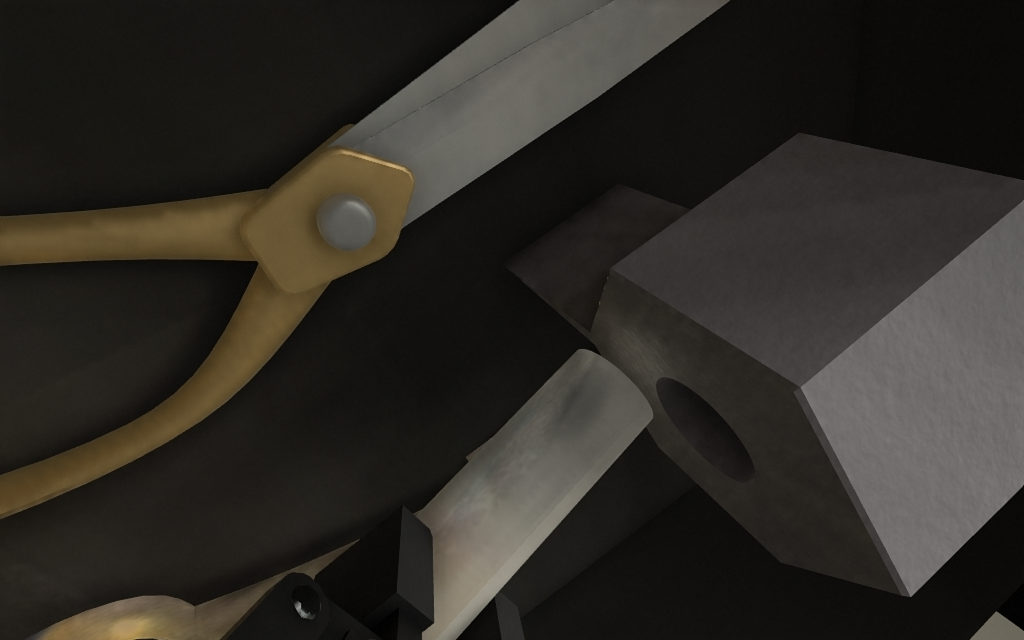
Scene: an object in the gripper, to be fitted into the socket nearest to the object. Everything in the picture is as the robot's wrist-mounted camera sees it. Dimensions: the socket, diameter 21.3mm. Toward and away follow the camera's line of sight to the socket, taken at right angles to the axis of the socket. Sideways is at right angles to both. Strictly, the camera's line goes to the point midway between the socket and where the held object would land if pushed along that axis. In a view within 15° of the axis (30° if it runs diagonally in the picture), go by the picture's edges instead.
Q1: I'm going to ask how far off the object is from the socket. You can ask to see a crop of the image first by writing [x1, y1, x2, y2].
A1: [330, 140, 830, 640]
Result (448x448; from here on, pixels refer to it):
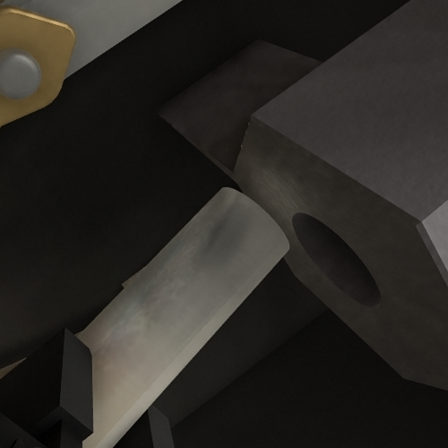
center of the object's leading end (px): (254, 218)
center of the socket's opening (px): (333, 259)
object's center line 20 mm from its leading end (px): (187, 290)
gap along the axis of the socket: 5 mm
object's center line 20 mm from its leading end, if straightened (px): (177, 278)
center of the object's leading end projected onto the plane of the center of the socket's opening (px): (273, 203)

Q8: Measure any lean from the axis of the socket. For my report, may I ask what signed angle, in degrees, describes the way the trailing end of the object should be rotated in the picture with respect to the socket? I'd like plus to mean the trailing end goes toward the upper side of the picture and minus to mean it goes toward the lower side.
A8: +9°

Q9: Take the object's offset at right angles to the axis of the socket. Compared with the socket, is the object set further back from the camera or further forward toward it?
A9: Further back

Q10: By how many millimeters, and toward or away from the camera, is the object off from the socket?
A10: 6 mm away from the camera.
